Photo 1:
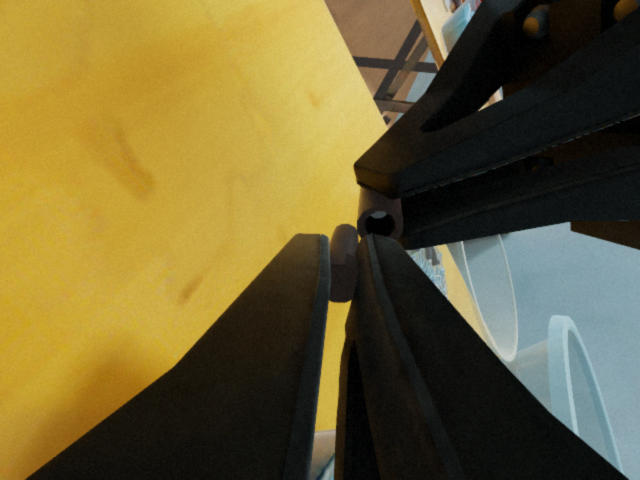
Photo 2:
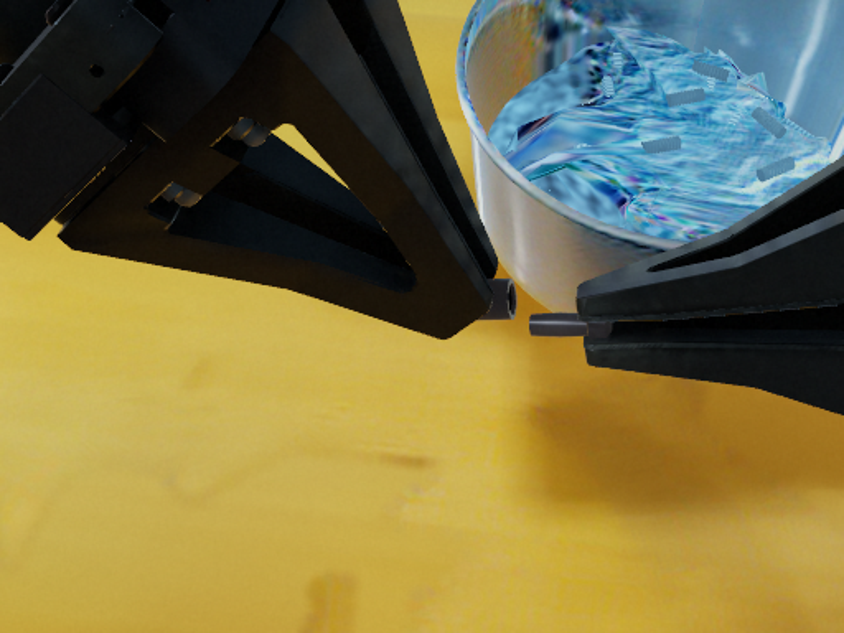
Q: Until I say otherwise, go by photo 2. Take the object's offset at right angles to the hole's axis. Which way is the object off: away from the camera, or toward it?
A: away
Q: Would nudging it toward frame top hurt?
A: No
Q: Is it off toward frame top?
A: No
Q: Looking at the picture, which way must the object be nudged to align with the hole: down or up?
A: Up
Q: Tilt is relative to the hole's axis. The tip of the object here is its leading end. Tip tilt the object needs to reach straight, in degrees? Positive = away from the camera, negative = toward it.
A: -4°
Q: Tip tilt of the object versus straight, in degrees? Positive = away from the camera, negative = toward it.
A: +4°
